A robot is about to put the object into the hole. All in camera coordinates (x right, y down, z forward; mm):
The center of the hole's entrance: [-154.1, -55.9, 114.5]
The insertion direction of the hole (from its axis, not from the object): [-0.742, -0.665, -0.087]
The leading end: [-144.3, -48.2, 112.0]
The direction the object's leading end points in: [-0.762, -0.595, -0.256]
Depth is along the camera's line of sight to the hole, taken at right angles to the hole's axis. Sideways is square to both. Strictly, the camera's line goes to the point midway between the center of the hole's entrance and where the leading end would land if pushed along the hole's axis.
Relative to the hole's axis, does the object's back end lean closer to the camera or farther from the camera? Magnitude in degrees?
Farther, 7°
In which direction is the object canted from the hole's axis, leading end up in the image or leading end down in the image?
Down
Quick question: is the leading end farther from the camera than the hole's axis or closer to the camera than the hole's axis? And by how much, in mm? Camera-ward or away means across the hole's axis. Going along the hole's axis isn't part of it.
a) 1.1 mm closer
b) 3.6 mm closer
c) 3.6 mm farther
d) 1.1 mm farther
b
